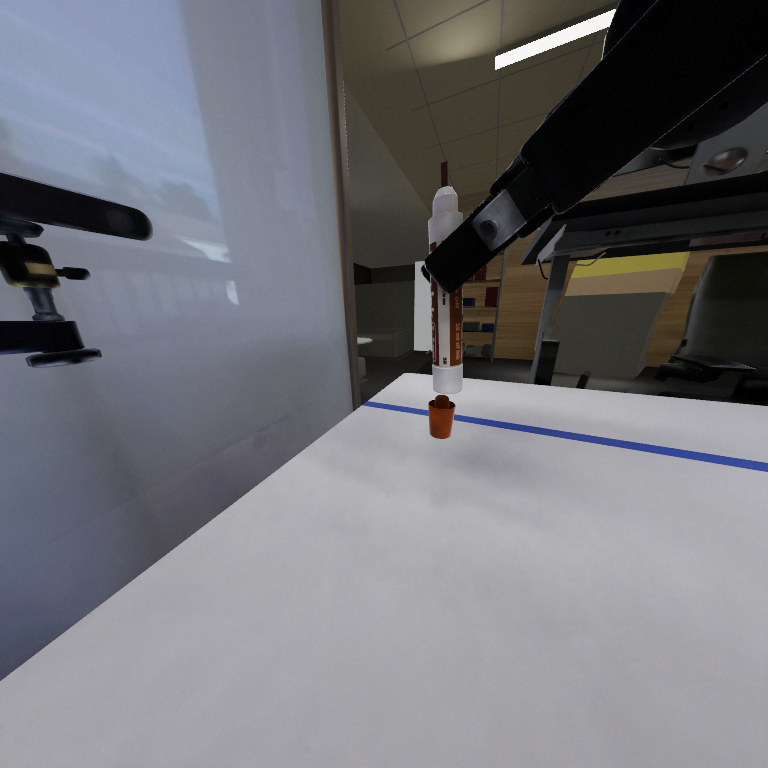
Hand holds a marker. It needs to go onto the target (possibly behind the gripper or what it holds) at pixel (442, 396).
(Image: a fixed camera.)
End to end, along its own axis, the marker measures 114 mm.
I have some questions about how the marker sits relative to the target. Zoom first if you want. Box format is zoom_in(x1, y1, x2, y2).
zoom_in(400, 340, 500, 440)
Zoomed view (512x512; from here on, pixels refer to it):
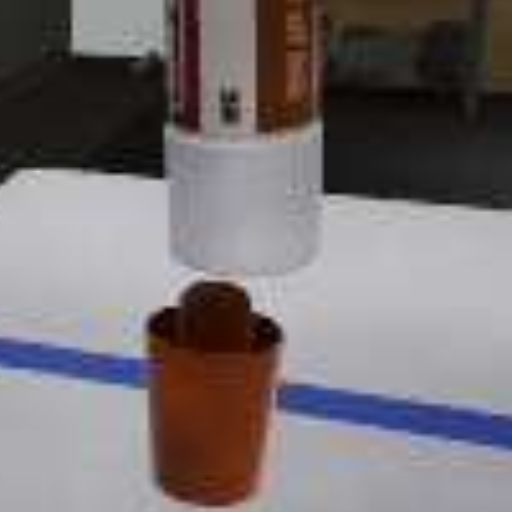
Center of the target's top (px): (216, 288)
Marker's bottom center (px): (243, 252)
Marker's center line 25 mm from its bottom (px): (241, 50)
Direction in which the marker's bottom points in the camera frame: [0.10, 0.95, 0.31]
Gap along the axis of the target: 7.8 mm
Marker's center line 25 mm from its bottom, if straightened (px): (257, 49)
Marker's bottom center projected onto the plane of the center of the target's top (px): (239, 311)
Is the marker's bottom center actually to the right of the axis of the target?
Yes
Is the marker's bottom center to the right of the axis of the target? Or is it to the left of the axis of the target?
Right
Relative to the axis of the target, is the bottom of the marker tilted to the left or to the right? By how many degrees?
Right, 4.3 degrees
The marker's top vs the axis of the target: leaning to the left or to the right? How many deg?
Left, 4.3 degrees
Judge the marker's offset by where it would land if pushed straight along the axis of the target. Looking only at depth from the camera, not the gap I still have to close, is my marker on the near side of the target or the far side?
It's on the near side.
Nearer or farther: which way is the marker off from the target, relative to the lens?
Nearer
